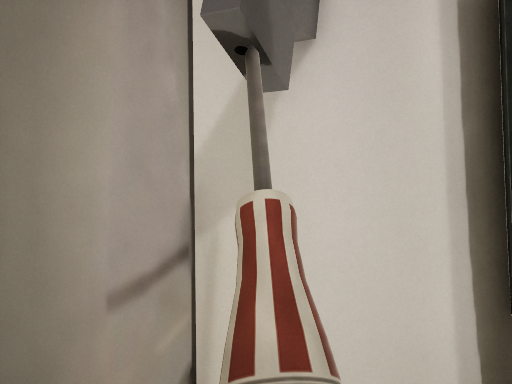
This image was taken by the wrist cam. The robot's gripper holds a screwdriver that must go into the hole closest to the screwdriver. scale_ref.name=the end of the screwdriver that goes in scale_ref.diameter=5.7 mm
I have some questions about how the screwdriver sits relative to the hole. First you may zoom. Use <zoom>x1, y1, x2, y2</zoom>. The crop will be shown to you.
<zoom>170, 0, 290, 120</zoom>
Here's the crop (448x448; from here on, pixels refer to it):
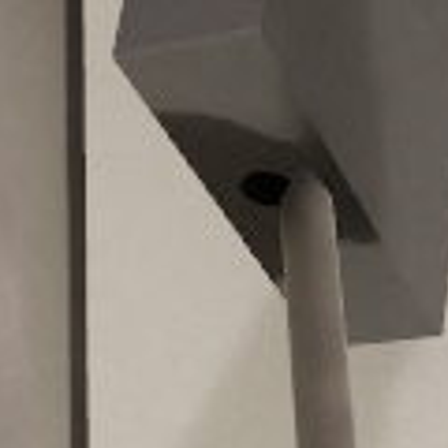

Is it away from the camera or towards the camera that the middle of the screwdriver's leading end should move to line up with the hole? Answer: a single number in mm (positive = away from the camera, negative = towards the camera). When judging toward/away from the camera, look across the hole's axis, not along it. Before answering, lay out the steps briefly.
Leading end at (302, 164), hole at (268, 189)
Gap along the axis ≈ 0.7 mm
Pushed straight in, it lands at (303, 158)
Its miss has a component of 36.2 px towards the camera
Scale that way ≈ 5.62 px/mm
Offset = 36.2 / 5.62 = 6.4 mm
Answer: 6.4

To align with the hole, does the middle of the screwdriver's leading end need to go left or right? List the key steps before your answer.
Leading end at (302, 164), hole at (268, 189)
Gap along the axis ≈ 0.7 mm
Pushed straight in, it lands at (303, 158)
Its miss has a component of 30.4 px right
Scale that way ≈ 9.17 px/mm
Offset = 30.4 / 9.17 = 3.3 mm
Answer: Left

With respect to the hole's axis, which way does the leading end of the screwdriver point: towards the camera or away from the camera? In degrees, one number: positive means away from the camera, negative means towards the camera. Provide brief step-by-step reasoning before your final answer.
If it were straight, the screwdriver would be seen about 54° from end-on
It's seen about 36° from end-on
Its rear end leans 54 - 36 = 18° towards the camera, so its leading end points away from the camera
Answer: 18
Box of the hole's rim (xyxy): [239, 171, 296, 206]
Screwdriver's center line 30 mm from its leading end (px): (317, 354)
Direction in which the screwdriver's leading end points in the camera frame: [-0.05, -0.81, 0.59]
